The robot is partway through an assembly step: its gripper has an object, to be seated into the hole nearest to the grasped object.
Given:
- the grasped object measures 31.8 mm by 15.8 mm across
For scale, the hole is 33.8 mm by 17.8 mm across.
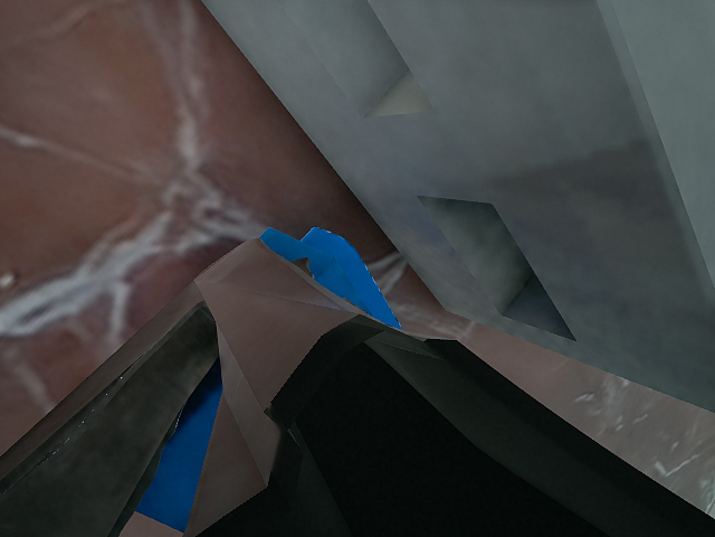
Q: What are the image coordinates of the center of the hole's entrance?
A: (497, 269)

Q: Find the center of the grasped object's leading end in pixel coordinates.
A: (361, 283)

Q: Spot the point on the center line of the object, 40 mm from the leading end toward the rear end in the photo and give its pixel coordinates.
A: (186, 485)

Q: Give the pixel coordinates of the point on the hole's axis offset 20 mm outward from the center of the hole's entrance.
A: (427, 358)

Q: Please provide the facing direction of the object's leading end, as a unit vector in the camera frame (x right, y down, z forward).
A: [0.63, -0.71, 0.31]

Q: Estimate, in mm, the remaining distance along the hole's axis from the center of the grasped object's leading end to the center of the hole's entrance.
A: 18 mm

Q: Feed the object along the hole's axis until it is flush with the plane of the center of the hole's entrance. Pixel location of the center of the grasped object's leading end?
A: (425, 209)

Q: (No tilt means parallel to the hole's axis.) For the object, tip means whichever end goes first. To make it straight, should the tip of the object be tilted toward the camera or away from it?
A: The tip should be tilted 4° toward the camera.

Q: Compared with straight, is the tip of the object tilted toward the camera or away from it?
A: The tip is tilted 4° away from the camera.

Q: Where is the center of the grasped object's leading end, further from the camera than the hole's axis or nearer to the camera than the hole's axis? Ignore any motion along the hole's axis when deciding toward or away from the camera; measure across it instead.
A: nearer

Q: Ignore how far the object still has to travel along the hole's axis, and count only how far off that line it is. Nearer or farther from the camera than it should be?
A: nearer

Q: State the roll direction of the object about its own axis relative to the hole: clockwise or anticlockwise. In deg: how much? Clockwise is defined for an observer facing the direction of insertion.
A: clockwise, 15°

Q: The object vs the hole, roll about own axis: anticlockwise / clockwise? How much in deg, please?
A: clockwise, 15°

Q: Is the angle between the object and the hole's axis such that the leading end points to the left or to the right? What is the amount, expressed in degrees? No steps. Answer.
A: 0°

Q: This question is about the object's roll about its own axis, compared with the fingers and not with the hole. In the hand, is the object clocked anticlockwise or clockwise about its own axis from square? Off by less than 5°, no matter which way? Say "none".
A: clockwise

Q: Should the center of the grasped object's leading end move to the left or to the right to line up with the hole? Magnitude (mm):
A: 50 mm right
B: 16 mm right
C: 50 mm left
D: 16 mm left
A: B

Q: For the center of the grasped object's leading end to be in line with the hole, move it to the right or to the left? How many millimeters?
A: right, 16 mm
